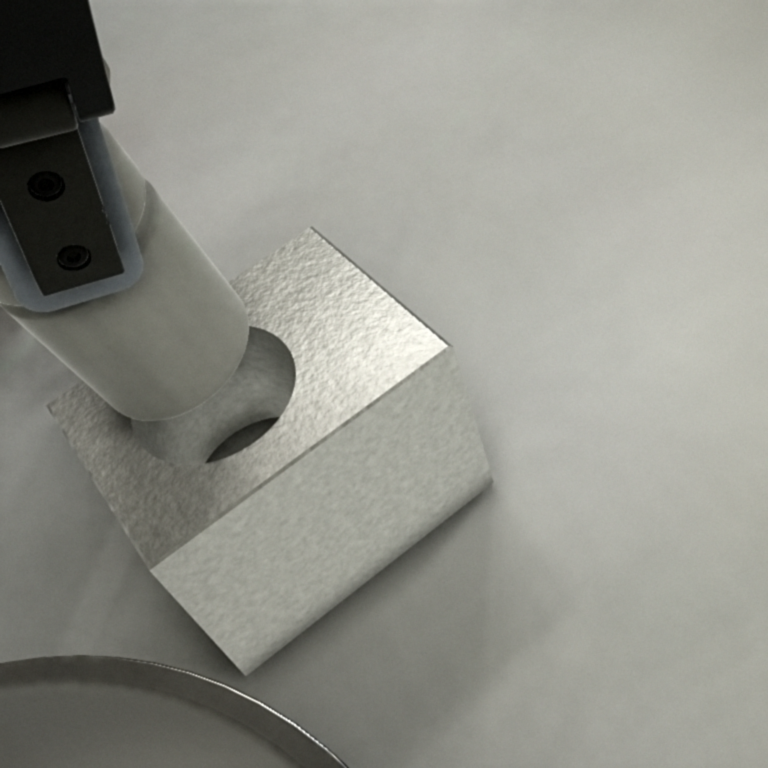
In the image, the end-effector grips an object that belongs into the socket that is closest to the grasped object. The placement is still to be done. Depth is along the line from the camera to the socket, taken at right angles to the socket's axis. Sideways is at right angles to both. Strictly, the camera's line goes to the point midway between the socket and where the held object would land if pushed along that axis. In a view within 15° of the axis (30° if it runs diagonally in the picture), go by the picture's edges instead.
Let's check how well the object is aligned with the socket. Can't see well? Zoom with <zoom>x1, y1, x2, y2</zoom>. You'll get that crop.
<zoom>0, 210, 360, 570</zoom>
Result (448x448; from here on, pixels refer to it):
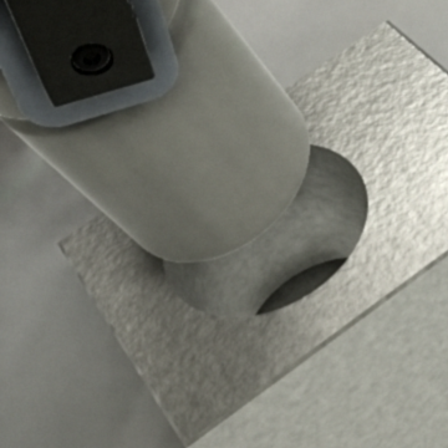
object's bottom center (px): (223, 180)
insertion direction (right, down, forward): [0.24, 0.61, 0.75]
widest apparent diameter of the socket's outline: 220 px
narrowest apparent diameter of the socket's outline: 154 px
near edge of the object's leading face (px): (261, 240)
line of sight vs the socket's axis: 45°
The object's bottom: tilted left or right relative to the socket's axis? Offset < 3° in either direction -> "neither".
right
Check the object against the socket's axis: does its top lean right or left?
left
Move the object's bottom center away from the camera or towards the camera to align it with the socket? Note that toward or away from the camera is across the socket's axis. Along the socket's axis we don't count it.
towards
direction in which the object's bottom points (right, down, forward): [0.36, 0.53, 0.77]
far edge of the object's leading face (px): (189, 125)
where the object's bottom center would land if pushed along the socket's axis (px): (232, 194)
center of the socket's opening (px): (264, 225)
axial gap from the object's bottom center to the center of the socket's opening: 4.1 mm
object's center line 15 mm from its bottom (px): (178, 131)
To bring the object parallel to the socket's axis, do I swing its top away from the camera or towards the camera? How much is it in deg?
0°
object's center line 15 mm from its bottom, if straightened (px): (188, 124)
